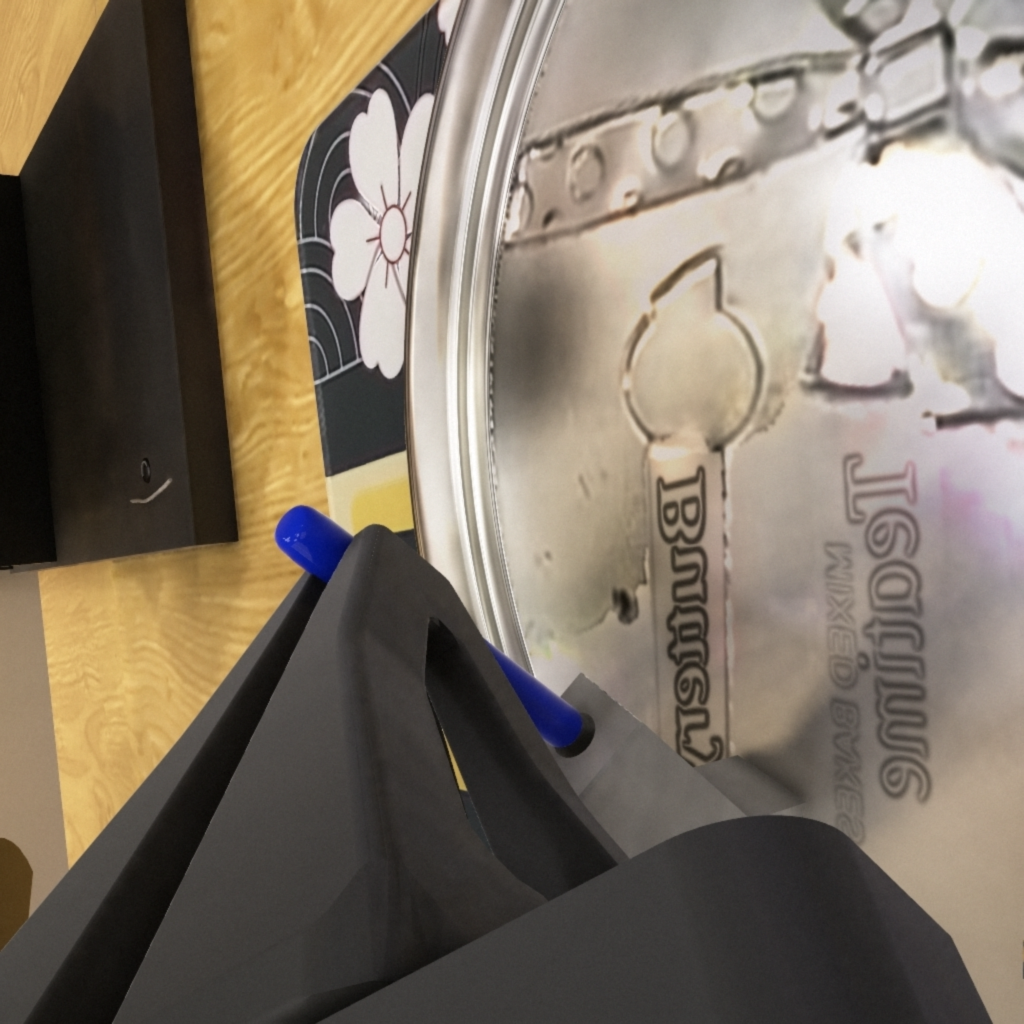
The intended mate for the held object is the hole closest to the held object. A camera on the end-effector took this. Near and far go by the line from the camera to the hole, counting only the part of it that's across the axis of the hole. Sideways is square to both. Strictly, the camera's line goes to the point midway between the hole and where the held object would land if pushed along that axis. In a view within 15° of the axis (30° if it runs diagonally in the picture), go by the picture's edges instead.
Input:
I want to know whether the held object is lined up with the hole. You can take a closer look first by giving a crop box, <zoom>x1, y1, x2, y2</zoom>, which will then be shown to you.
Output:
<zoom>500, 660, 620, 780</zoom>
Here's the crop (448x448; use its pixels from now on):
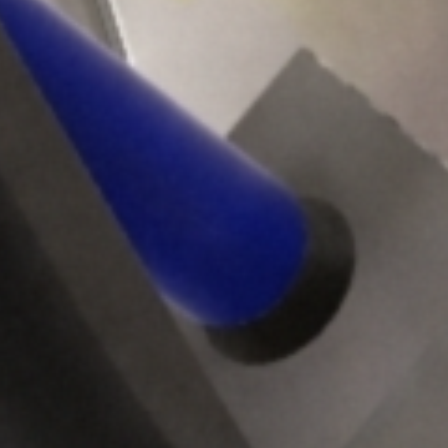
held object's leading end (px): (244, 256)
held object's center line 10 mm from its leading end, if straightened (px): (93, 131)
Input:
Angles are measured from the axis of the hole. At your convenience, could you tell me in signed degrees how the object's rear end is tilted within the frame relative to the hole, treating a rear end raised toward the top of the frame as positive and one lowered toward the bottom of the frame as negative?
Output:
-2°
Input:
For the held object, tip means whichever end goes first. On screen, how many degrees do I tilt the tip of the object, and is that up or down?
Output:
2°, down
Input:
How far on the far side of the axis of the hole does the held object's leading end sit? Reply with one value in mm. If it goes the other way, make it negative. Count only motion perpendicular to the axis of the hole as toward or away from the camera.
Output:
0.3
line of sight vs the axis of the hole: 45°
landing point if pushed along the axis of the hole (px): (271, 278)
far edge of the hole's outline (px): (226, 237)
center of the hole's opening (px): (277, 279)
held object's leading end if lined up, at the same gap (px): (250, 257)
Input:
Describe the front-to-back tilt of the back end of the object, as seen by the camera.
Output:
Leaning toward the camera
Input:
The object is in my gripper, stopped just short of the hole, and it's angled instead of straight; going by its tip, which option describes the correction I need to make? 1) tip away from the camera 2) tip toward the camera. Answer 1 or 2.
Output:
2
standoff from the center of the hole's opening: 1.8 mm
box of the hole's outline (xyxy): [201, 197, 354, 364]
